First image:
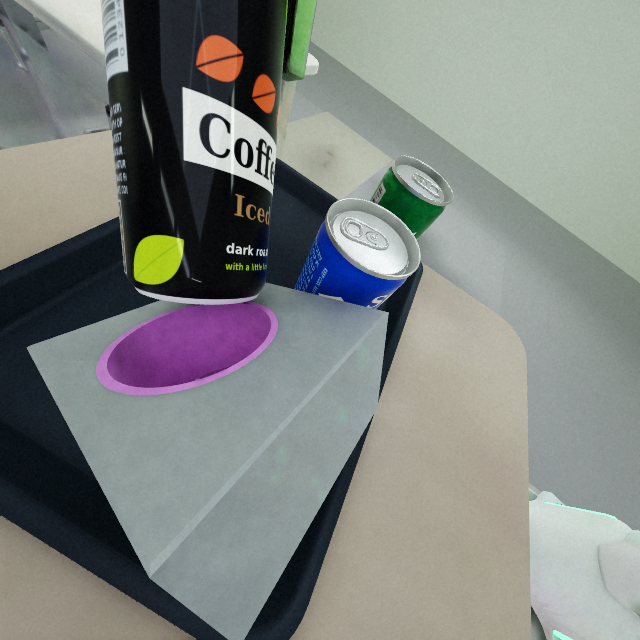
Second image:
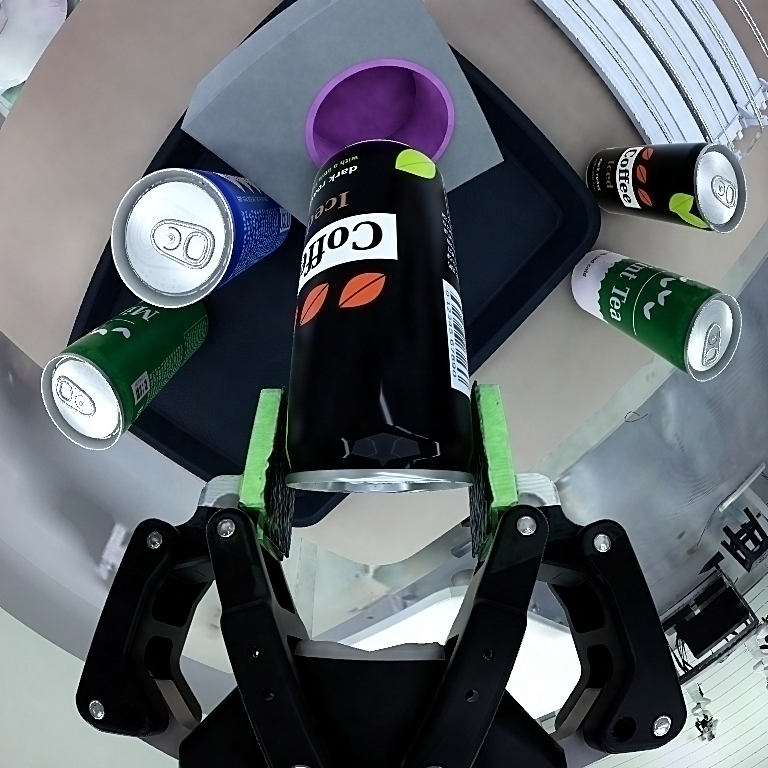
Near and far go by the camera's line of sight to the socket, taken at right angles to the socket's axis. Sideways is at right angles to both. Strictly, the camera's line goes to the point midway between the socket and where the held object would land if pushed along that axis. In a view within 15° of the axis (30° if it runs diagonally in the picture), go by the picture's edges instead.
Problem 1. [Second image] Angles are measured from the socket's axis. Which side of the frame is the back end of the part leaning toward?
Left

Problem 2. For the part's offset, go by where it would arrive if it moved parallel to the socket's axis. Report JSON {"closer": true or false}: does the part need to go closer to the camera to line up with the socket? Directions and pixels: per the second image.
{"closer": true}

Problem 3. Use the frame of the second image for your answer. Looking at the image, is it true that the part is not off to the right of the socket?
Yes
